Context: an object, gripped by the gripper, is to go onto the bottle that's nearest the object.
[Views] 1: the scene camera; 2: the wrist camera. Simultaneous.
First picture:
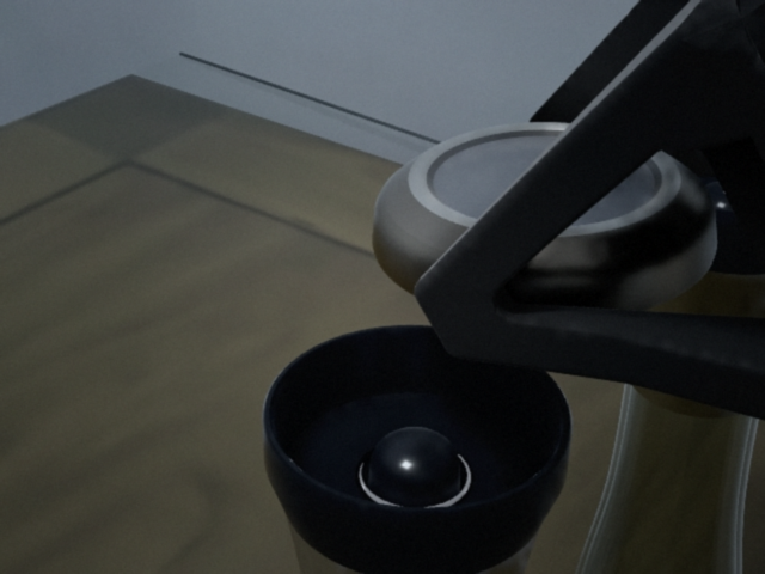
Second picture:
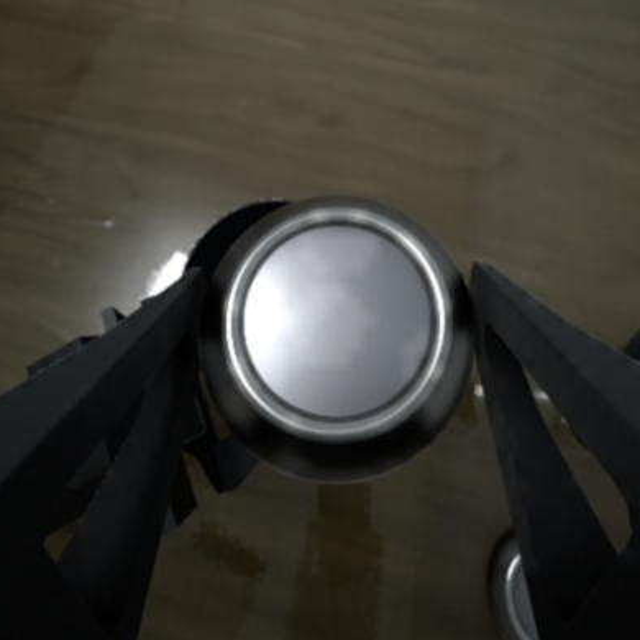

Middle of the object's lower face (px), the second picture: (338, 323)
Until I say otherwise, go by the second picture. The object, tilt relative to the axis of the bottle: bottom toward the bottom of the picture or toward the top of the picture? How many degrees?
Down, 4°
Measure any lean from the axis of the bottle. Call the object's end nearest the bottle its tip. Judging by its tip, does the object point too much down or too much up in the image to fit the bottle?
down
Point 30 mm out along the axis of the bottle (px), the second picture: (254, 259)
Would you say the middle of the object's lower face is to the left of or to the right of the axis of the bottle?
Right
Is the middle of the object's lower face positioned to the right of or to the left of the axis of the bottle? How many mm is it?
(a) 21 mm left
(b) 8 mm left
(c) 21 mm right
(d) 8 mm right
c
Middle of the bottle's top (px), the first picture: (417, 408)
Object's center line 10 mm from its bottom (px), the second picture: (337, 313)
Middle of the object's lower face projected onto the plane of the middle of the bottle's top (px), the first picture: (529, 369)
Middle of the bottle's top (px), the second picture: (271, 284)
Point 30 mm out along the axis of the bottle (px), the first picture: (422, 274)
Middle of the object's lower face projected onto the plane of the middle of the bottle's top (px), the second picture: (339, 337)
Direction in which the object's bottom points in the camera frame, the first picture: [0.05, 0.87, 0.49]
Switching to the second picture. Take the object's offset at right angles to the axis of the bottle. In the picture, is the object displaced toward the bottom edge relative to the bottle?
Yes
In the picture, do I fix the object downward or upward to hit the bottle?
Fix it upward in the picture.
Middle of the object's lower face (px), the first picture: (541, 237)
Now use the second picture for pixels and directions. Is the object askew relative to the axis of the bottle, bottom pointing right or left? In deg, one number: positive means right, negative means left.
0
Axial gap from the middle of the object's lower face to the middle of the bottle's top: 30 mm
